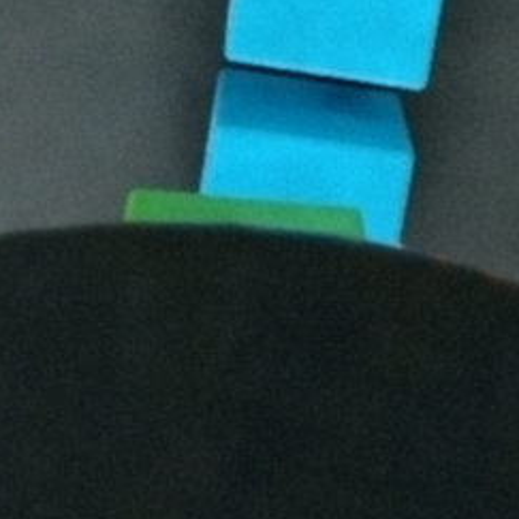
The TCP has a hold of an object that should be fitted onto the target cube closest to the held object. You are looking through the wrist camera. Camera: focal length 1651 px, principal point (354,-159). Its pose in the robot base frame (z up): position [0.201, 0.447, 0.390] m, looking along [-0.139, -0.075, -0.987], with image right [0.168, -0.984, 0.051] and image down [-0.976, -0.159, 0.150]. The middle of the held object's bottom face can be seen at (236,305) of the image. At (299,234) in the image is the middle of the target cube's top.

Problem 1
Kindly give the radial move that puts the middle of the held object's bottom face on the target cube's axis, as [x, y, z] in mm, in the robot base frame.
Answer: [-1.2, -9.0, 0.0]
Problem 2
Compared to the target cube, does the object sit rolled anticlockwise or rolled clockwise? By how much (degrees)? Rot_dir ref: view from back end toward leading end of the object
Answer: anticlockwise, 4°
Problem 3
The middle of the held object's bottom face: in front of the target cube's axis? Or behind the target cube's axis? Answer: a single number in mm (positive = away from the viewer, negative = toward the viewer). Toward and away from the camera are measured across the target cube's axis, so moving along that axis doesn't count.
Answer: -2.6
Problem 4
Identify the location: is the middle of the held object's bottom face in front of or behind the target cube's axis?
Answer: in front
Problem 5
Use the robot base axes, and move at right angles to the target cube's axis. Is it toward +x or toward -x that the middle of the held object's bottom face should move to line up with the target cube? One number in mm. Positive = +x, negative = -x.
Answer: -1.2
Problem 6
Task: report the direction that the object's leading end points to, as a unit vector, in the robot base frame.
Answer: [-0.02, 0.00, -1.00]
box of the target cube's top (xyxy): [182, 122, 416, 342]
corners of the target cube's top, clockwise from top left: (214,122), (416,152), (381,342), (182,315)
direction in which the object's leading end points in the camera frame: [-0.05, -0.13, 0.99]
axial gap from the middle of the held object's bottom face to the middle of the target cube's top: 30.5 mm
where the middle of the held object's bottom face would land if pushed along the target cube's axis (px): (240,218)
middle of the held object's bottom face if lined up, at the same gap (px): (303,323)
